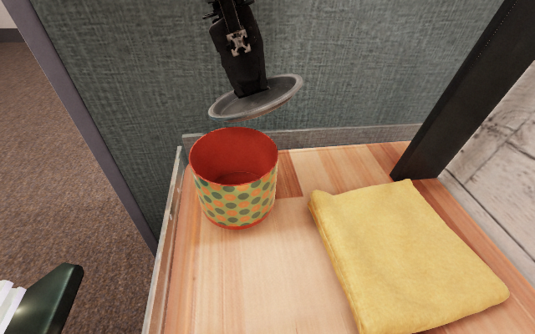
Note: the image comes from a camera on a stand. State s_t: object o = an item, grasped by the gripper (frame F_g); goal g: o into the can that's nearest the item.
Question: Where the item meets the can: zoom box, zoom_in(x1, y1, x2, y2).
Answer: zoom_in(140, 20, 390, 270)
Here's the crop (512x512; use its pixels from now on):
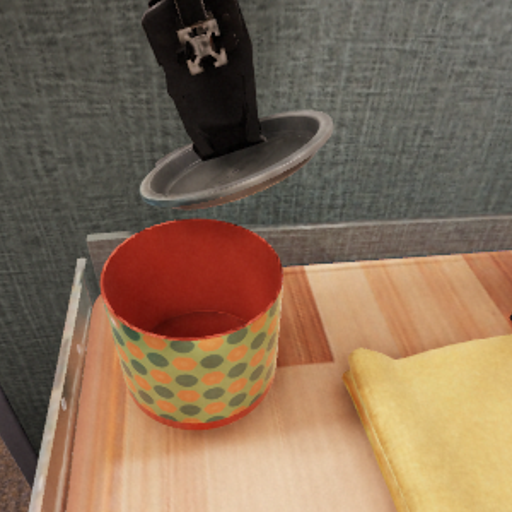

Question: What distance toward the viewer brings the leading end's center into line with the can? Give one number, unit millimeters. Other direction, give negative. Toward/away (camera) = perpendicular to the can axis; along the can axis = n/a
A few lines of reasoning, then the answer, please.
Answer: Leading end at [239, 170], can at [193, 271]
Gap along the axis ≈ 29.7 mm
Pushed straight in, it lands at [239, 241]
Its miss has a component of 28.2 px away from the viewer
Scale that way ≈ 1.76 px/mm
Offset = 28.2 / 1.76 = 16.0 mm
So: 16.0

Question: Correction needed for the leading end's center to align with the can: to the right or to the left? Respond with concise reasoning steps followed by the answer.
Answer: Leading end at [239, 170], can at [193, 271]
Gap along the axis ≈ 29.7 mm
Pushed straight in, it lands at [239, 241]
Its miss has a component of 47.5 px to the right
Scale that way ≈ 2.75 px/mm
Offset = 47.5 / 2.75 = 17.3 mm
So: Left

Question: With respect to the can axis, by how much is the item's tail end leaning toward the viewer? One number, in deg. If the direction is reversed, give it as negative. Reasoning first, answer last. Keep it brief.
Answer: If it were straight, the item would be seen about 60° from end-on
It's seen about 73° from end-on
Its tail end leans 73 - 60 = 13° away from the viewer, so its leading end points toward the viewer
So: -13

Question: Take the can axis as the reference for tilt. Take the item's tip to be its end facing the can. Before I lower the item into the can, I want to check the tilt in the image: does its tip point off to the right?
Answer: Yes

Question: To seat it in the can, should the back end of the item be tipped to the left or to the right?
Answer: right

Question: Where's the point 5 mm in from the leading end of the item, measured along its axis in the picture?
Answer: [234, 156]

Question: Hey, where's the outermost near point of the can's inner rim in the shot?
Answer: [192, 338]

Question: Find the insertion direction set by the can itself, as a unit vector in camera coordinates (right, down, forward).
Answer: [-0.03, 0.71, 0.71]

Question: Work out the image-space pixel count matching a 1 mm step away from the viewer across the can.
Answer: 1.9
